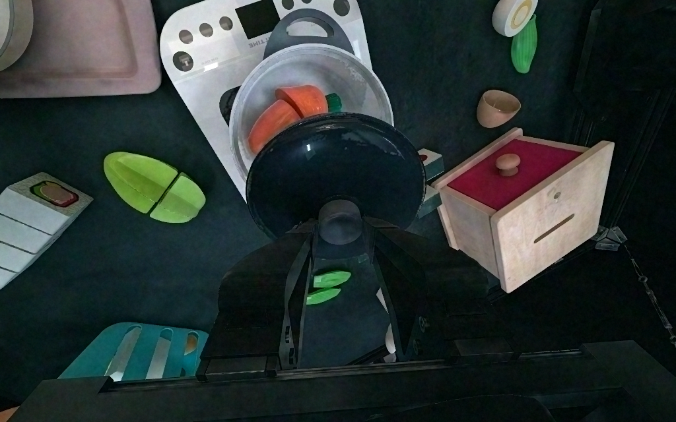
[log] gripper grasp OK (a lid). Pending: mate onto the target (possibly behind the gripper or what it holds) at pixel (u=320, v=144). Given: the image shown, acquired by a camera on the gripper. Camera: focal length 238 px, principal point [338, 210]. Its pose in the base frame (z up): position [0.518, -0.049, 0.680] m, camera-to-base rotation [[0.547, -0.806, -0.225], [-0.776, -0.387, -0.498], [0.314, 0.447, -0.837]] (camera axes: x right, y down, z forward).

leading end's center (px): [337, 198]
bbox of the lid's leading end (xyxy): [248, 111, 423, 253]
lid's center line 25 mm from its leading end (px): [340, 225]
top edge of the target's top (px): [316, 42]
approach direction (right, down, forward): [-0.31, -0.45, 0.84]
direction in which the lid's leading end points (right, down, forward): [-0.08, -0.66, 0.75]
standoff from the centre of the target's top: 26.3 mm
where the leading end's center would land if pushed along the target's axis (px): [326, 184]
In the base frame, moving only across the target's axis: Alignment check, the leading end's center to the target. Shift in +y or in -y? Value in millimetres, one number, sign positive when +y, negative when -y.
21.2
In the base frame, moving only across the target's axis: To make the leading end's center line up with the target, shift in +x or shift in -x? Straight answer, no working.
+x
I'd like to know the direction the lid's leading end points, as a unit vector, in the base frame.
[0.32, -0.05, -0.95]
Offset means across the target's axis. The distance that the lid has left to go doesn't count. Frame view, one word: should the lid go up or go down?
up
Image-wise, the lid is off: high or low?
Low
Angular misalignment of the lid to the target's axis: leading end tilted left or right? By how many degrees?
right, 13.3°
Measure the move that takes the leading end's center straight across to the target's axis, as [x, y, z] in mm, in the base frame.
[23.1, 21.2, 0.0]
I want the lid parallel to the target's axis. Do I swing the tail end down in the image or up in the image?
up
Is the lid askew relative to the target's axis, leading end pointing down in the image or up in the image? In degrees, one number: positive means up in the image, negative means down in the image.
13.4
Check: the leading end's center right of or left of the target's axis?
right
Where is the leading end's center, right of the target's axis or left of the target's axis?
right
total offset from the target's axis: 31.3 mm
